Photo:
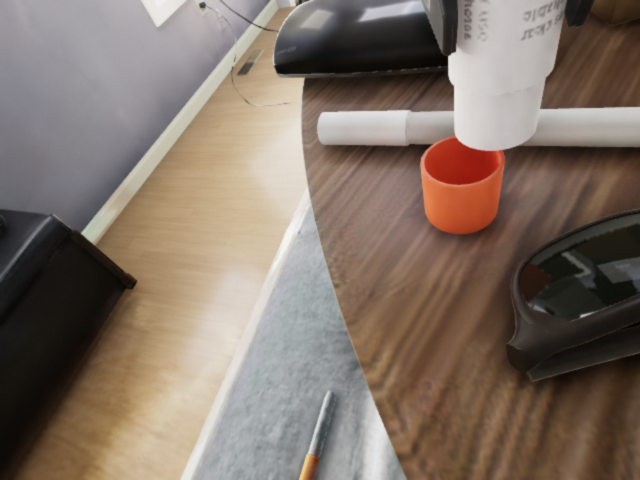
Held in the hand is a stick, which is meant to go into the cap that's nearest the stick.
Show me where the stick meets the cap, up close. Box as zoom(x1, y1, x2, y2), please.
zoom(310, 0, 610, 300)
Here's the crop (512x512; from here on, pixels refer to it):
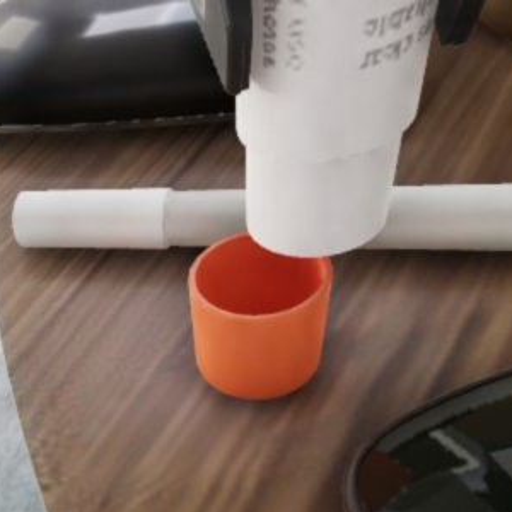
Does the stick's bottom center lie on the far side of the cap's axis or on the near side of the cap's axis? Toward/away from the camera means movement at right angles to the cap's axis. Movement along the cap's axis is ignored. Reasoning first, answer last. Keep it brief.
Bottom at [314, 216], cap at [257, 272]
Gap along the axis ≈ 9.2 mm
Pushed straight in, it lands at [310, 255]
Its miss has a component of 15.2 px to the far side
Scale that way ≈ 3.39 px/mm
Offset = 15.2 / 3.39 = 4.5 mm
So: far side
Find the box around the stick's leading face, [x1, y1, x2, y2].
[246, 179, 386, 257]
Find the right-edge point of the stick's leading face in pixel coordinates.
[386, 211]
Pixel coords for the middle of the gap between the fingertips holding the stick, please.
[359, 35]
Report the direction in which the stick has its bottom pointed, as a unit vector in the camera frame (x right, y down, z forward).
[0.27, 0.63, 0.73]
